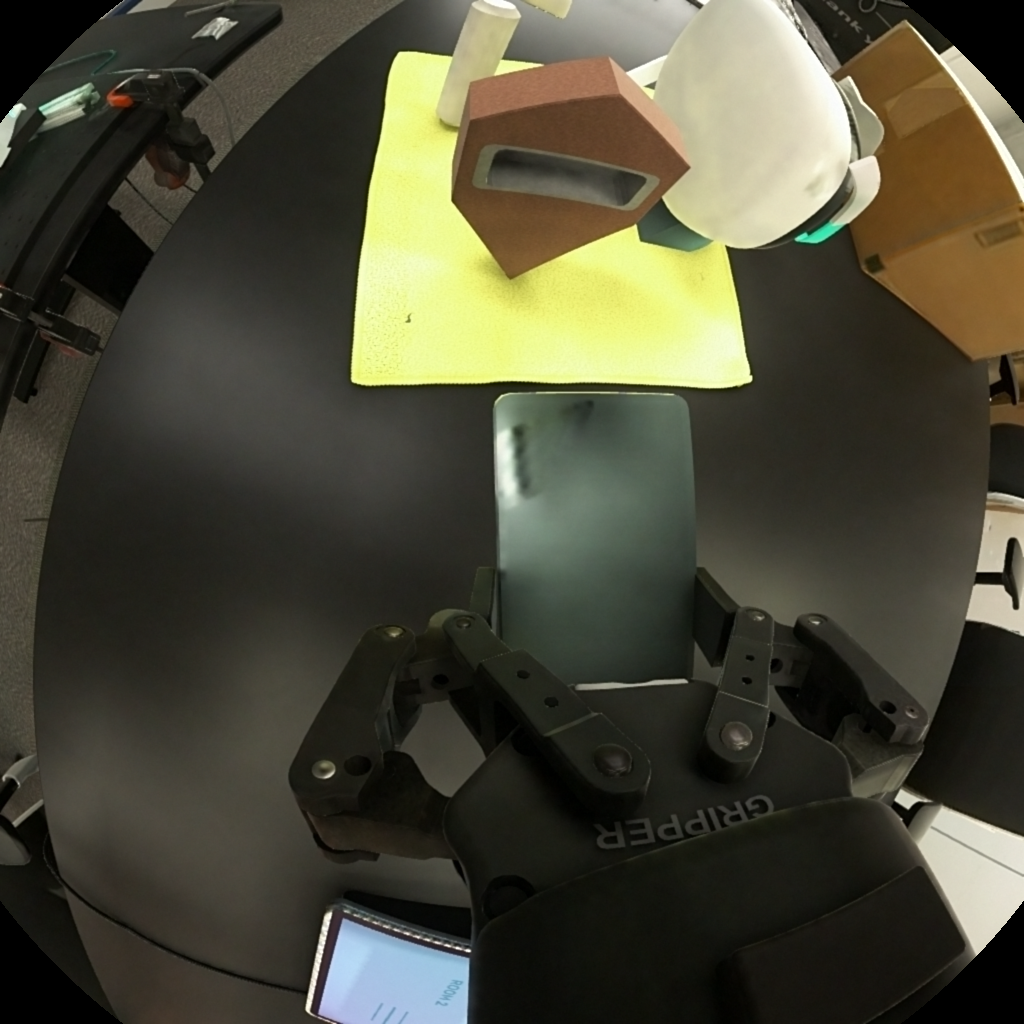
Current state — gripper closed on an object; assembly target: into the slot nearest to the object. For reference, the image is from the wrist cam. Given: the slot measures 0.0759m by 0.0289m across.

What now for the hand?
Swing the object's tail end 4° further from the camera, pivoting on its leading end. Turn it 14° clockwise, as seen from its tail end. Shift the object 12.7 mm further from the camera. Then guide it straight in.

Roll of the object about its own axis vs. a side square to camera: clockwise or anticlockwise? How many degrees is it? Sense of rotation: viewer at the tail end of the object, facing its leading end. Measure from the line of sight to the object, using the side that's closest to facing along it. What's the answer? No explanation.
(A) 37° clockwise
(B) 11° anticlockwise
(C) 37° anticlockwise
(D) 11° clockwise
D
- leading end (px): [589, 398]
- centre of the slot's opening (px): [567, 178]
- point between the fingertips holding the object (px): [593, 577]
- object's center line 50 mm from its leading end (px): [595, 531]
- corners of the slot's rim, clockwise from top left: [496, 148], [650, 177], [624, 207], [484, 185]
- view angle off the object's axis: 74°
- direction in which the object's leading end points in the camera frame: [-0.03, -1.00, 0.02]
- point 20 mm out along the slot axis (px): [571, 208]
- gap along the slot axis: 116.8 mm
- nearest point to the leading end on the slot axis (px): [590, 405]
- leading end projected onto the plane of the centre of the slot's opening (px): [565, 162]
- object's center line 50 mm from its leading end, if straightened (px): [596, 530]
